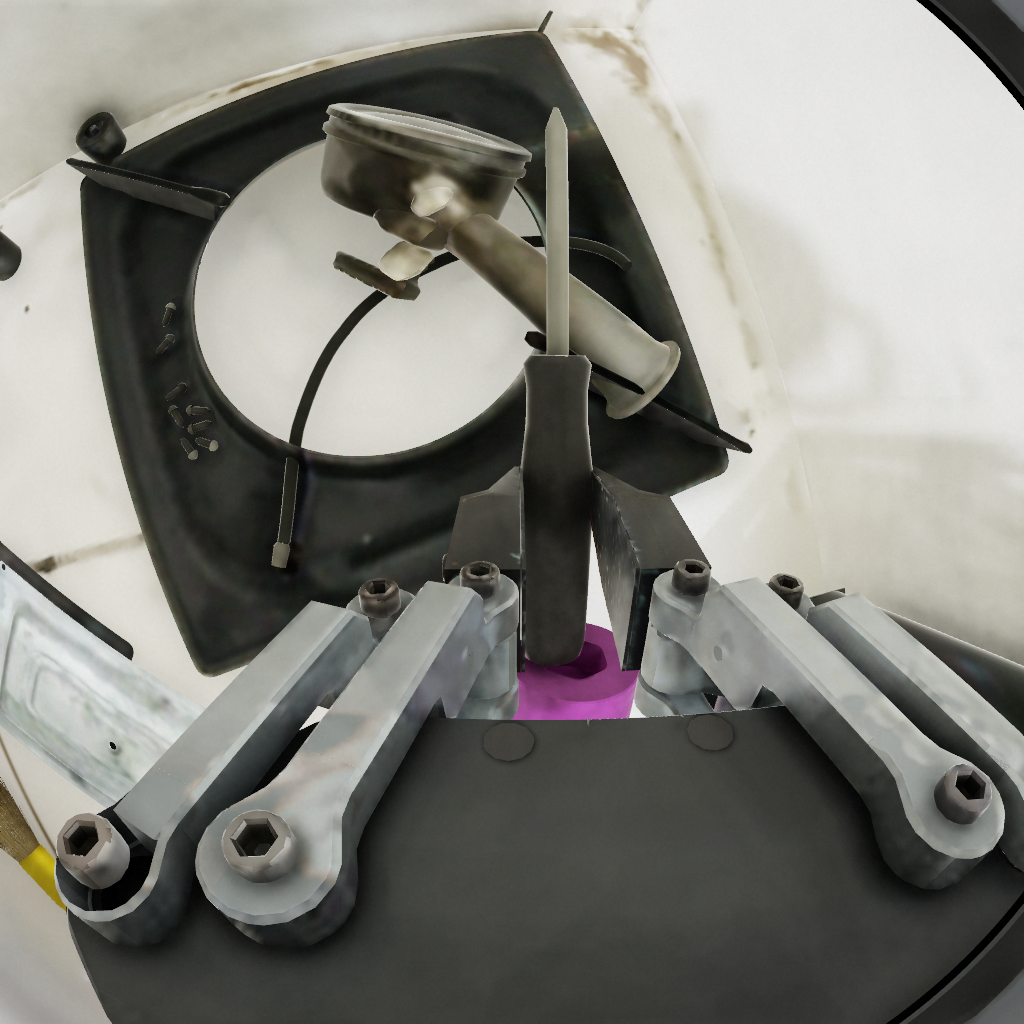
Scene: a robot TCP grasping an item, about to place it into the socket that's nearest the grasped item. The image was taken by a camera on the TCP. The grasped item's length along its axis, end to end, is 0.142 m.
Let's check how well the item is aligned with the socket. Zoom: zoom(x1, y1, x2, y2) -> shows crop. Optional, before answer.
zoom(360, 420, 660, 720)
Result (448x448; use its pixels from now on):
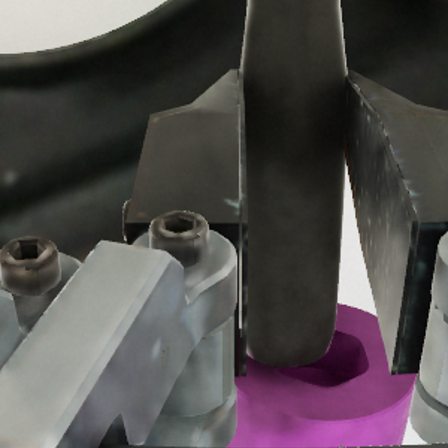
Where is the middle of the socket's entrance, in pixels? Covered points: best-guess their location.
[319, 354]
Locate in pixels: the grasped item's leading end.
[285, 349]
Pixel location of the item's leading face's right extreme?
[328, 351]
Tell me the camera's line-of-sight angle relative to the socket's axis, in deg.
53
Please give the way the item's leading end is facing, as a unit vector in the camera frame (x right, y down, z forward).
[0.00, 0.95, 0.31]
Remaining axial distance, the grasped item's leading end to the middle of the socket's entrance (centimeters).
0.12 cm
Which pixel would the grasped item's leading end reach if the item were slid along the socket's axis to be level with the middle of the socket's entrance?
[284, 353]
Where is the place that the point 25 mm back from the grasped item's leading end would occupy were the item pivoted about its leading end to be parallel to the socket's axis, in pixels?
[296, 233]
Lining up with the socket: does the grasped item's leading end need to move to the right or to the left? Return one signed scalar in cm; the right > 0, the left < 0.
0.66
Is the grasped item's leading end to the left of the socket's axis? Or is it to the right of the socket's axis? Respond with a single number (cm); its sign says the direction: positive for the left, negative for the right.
0.66
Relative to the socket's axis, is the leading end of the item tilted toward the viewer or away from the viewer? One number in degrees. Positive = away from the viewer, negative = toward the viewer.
-3
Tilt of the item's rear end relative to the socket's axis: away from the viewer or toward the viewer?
away
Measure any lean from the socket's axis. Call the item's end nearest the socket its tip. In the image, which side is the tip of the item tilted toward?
Right
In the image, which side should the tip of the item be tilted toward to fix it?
Left
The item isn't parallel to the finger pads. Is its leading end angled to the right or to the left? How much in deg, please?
0°
